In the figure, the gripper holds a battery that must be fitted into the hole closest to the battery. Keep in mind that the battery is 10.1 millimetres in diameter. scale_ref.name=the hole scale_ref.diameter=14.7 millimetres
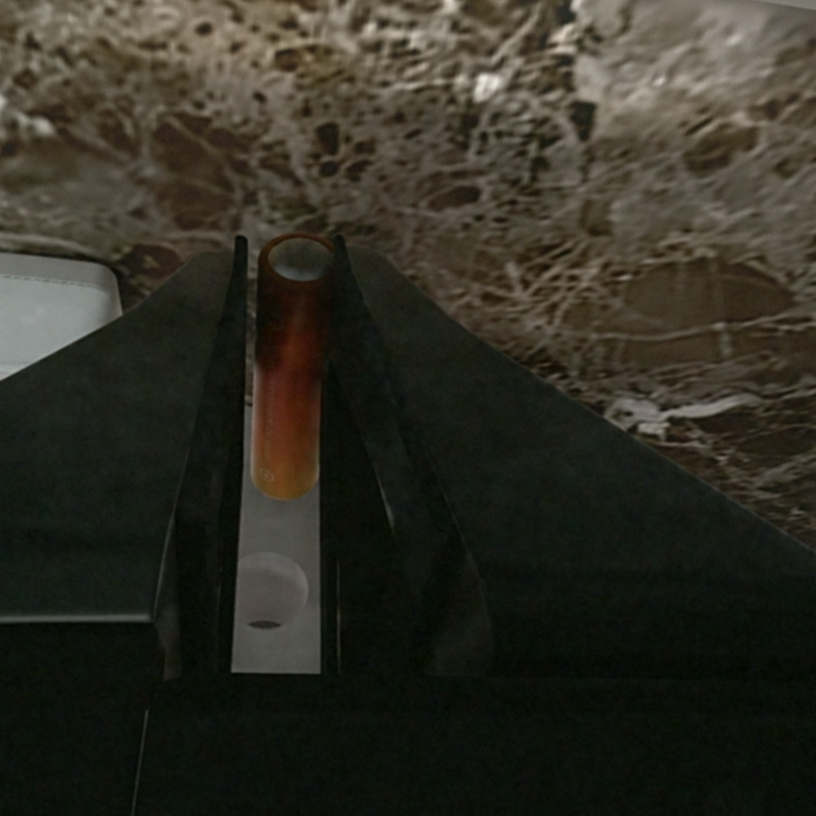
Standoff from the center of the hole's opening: 30 mm
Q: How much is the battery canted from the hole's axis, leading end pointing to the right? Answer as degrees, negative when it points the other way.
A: -0.6
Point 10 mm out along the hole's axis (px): [267, 559]
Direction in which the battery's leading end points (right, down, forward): [-0.10, 0.68, 0.73]
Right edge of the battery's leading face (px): [316, 479]
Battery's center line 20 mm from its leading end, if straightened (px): [289, 391]
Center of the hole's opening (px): [265, 589]
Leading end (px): [284, 478]
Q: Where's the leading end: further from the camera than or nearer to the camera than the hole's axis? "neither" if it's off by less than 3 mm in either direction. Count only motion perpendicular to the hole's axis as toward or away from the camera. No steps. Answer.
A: neither
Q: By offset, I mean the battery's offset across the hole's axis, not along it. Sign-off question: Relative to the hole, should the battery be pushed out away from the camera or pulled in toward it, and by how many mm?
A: In toward the camera, 2 mm
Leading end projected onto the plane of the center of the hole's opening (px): [278, 577]
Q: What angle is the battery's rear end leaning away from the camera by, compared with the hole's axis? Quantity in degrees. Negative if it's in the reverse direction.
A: 0.2
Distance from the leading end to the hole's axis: 3 mm
